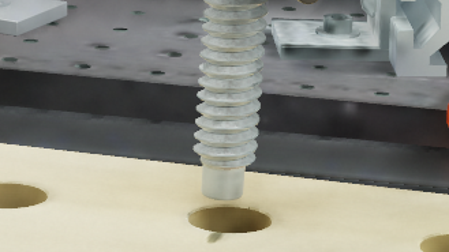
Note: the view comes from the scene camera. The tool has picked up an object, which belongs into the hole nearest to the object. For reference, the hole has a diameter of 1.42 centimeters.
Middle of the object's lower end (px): (221, 195)
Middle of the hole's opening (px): (230, 219)
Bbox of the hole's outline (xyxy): [188, 205, 271, 233]
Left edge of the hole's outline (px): (187, 217)
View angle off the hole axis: 71 degrees
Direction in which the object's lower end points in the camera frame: [-0.09, 0.95, 0.29]
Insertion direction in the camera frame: [-0.05, 0.95, 0.30]
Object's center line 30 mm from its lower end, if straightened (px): (228, 29)
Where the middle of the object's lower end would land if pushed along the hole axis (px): (221, 208)

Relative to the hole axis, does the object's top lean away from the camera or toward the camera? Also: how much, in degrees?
Away, 1 degree

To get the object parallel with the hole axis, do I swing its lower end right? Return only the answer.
Yes

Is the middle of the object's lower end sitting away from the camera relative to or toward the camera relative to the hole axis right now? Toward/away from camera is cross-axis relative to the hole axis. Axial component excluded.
Away

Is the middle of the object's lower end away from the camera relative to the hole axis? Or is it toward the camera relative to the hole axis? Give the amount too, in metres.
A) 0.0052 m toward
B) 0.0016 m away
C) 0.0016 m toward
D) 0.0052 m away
D
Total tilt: 2 degrees
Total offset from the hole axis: 0.0055 m
